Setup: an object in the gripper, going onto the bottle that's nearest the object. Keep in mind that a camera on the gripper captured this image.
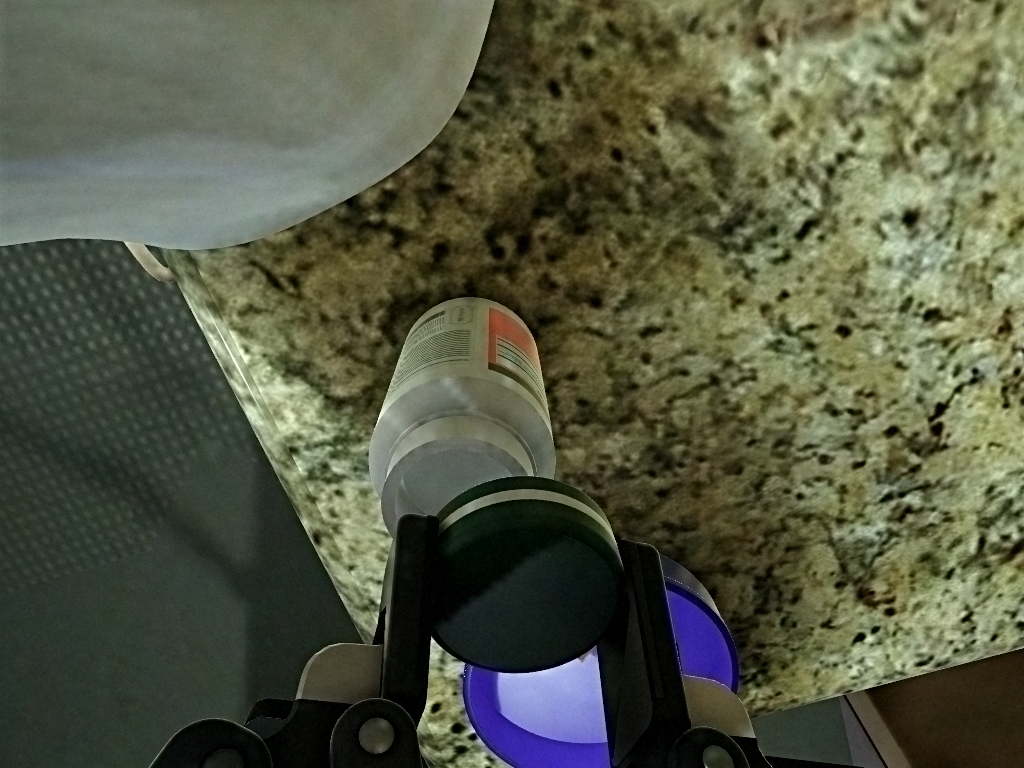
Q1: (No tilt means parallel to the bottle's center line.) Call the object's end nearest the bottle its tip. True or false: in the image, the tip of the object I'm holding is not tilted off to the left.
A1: False
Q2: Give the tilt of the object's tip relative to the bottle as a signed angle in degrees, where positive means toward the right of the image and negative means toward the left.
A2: -3.2°
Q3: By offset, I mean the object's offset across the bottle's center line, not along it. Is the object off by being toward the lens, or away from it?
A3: Toward the lens, 6 mm.
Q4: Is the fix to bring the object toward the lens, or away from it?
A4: Away from the lens, 6 mm.
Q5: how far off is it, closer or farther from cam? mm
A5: closer, 6 mm
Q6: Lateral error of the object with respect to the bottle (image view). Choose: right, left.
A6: Right
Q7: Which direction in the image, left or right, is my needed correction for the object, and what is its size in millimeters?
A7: Left, 13 mm
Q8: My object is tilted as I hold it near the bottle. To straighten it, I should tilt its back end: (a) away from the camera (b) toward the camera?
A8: b
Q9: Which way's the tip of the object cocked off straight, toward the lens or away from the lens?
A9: Toward
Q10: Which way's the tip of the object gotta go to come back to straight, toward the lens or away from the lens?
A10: Away
